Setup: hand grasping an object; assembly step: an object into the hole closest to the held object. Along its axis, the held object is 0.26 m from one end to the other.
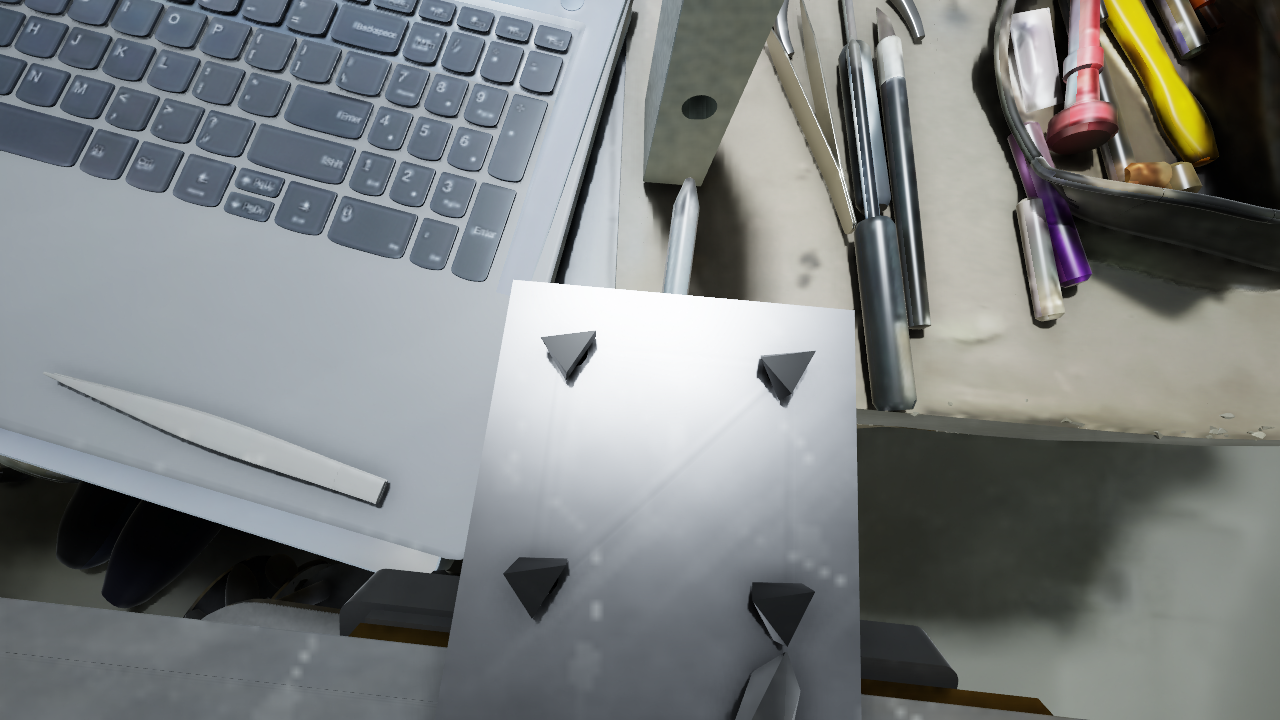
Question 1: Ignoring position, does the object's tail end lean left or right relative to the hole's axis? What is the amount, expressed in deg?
left, 7°
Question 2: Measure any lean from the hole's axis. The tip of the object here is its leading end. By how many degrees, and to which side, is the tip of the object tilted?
7° to the right
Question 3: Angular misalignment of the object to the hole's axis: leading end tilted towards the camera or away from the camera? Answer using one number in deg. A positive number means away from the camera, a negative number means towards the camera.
-6
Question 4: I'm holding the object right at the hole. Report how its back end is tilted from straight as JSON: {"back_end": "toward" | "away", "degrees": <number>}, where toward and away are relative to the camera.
{"back_end": "away", "degrees": 6}
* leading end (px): (690, 177)
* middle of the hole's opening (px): (699, 108)
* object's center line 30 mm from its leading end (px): (677, 275)
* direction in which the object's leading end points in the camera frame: [0.14, -0.99, 0.06]
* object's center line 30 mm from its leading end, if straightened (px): (690, 273)
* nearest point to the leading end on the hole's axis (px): (699, 177)
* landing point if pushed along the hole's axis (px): (690, 107)
